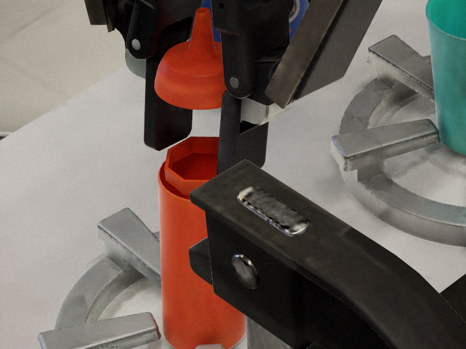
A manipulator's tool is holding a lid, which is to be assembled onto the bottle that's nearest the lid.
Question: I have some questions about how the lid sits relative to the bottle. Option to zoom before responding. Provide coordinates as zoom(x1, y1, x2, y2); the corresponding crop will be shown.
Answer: zoom(90, 10, 340, 260)
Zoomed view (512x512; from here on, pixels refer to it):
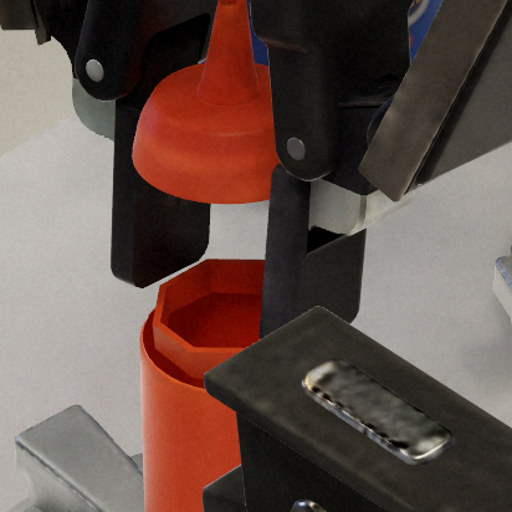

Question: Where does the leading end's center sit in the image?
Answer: (229, 157)

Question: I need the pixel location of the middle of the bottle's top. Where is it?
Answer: (229, 305)

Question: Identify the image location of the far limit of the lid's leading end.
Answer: (223, 109)

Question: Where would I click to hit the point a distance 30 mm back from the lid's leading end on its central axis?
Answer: (224, 11)

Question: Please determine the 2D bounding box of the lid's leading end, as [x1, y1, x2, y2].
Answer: [132, 109, 325, 206]

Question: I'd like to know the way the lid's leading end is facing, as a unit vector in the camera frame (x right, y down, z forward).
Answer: [0.02, 0.84, 0.54]

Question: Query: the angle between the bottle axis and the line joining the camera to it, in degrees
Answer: 50.9 degrees

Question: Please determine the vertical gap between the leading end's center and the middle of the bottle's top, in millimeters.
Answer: 30 mm

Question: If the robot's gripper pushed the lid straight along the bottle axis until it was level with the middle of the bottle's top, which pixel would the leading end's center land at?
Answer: (241, 284)

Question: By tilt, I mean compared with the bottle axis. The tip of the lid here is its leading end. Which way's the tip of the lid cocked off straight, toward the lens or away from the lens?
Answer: Toward

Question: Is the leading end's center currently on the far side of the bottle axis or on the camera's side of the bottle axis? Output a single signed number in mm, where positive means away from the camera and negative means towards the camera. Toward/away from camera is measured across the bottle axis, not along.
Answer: 6

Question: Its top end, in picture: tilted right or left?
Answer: right

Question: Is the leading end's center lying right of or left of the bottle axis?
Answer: right
